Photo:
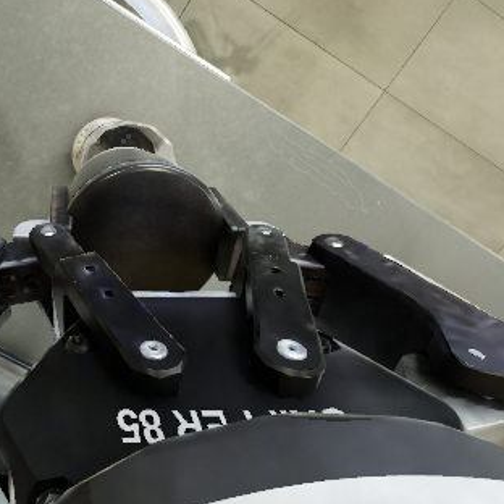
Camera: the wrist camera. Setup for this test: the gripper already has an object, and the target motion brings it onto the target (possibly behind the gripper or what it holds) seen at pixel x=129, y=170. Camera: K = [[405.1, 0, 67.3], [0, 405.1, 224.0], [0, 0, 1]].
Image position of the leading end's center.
(122, 199)
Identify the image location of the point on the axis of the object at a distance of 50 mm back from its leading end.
(140, 244)
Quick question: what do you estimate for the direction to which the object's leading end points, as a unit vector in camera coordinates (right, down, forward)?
[-0.01, -0.38, 0.93]
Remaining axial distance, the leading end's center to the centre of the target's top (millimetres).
Unclear when looking along the axis: roughly 13 to 36 mm. A side view would help.
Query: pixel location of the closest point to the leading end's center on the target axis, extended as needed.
(134, 174)
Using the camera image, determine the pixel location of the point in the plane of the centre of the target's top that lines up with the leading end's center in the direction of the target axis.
(117, 193)
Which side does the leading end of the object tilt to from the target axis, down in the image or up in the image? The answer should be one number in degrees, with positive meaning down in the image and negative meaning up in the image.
-9
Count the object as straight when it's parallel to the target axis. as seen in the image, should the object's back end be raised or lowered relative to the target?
it should be raised.
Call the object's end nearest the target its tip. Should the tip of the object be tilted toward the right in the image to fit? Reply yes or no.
yes
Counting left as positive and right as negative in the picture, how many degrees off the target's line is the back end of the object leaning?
-2°
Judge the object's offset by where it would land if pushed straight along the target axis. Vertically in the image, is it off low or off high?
Low
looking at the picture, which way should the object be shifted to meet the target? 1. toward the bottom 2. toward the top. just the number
2
